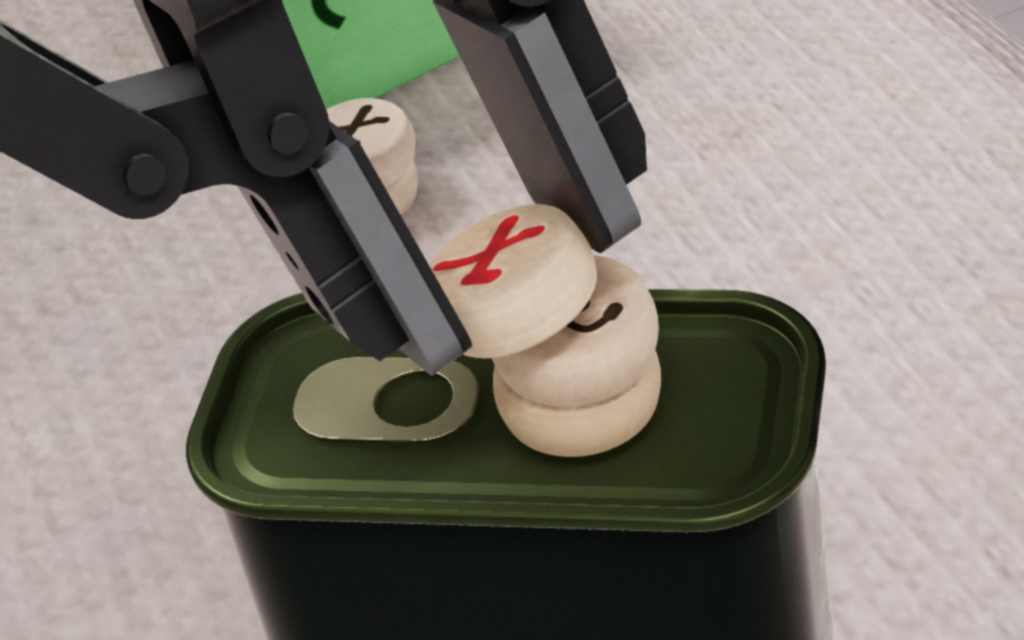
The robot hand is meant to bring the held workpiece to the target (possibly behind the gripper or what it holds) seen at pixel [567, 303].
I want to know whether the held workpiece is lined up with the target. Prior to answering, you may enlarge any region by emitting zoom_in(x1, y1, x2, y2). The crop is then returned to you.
zoom_in(320, 170, 720, 570)
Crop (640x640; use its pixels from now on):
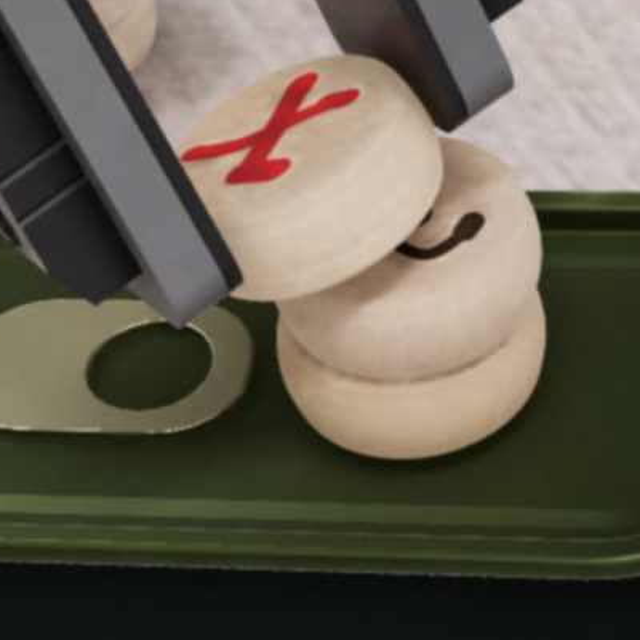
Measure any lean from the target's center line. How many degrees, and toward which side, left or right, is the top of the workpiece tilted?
15 degrees, left
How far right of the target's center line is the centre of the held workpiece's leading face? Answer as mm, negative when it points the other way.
-6.2
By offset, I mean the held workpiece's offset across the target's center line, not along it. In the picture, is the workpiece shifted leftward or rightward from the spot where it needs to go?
It's shifted leftward.
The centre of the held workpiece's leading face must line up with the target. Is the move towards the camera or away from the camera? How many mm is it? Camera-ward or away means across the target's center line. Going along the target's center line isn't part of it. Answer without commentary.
Away, 2.9 mm
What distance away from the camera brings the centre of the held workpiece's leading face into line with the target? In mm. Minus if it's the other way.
2.9
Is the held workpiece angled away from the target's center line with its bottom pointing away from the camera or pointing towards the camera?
Towards
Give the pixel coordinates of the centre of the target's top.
[396, 213]
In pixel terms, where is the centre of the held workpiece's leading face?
[326, 220]
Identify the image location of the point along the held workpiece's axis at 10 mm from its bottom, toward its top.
[278, 133]
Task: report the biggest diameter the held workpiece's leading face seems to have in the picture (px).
267 px
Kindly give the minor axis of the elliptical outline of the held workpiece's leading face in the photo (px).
134 px
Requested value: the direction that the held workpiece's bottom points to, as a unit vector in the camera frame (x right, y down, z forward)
[0.42, 0.76, 0.50]
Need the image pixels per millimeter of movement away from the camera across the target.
7.4
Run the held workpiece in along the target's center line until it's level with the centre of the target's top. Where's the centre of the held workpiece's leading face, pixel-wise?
[332, 248]
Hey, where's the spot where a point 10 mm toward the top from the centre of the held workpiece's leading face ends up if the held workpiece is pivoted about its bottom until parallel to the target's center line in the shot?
[309, 135]
